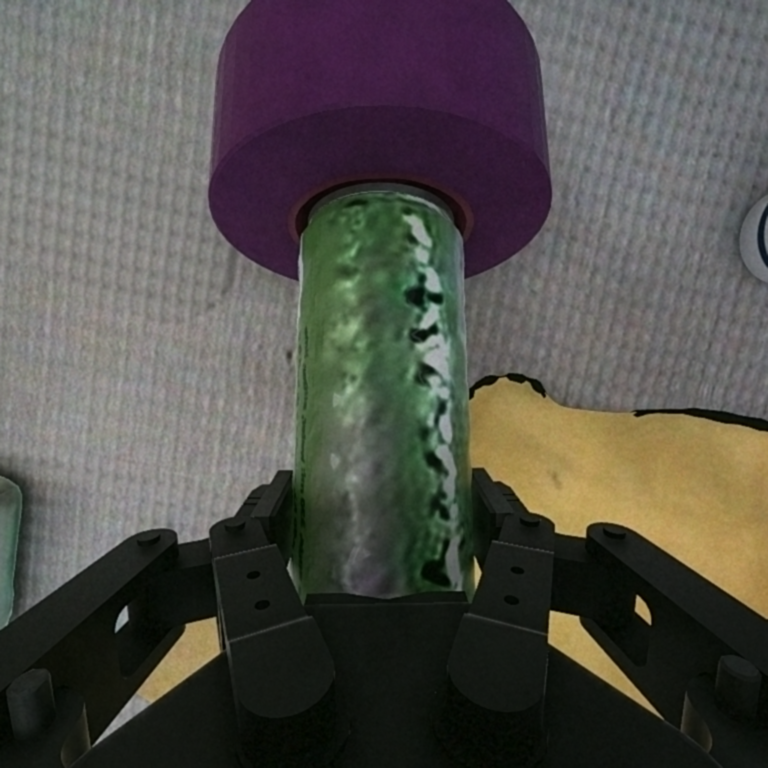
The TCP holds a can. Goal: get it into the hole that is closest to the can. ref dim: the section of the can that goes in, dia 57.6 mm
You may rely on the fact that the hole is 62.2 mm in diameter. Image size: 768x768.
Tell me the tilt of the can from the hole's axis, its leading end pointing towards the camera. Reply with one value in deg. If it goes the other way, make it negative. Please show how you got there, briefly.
If it were straight, the can would be seen about 60° from end-on
It's seen about 60° from end-on
Its tail end leans 60 - 60 = 0°
So: 0
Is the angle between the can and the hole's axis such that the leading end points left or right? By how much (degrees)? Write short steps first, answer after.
Leading end at [381, 227]
50 mm back along its center line: [381, 363]
If it were straight, that would be at [382, 363]
The difference has a component of 1.1 px left
At about 2.95 px/mm, that's 1.1 / 2.95 = 0.4 mm
Its tail end leans asin(0.4 / 50) = 0° that way
So: 0 degrees
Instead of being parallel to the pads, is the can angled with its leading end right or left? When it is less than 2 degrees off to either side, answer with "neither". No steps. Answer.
neither
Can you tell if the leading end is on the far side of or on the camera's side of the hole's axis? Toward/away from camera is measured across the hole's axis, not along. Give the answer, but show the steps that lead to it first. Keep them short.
Leading end at [381, 227], hole at [380, 231]
Gap along the axis ≈ 0.6 mm
Pushed straight in, it lands at [381, 225]
Its miss has a component of 6.4 px towards the camera
Scale that way ≈ 1.45 px/mm
Offset = 6.4 / 1.45 = 4.4 mm
So: Camera's side
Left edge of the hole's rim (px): [296, 232]
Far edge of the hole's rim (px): [381, 268]
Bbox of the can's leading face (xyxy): [308, 182, 453, 259]
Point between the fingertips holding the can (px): [381, 497]
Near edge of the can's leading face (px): [380, 181]
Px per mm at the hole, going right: 2.7
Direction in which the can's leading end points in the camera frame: [0.00, -0.99, 0.17]
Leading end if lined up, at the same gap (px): [380, 233]
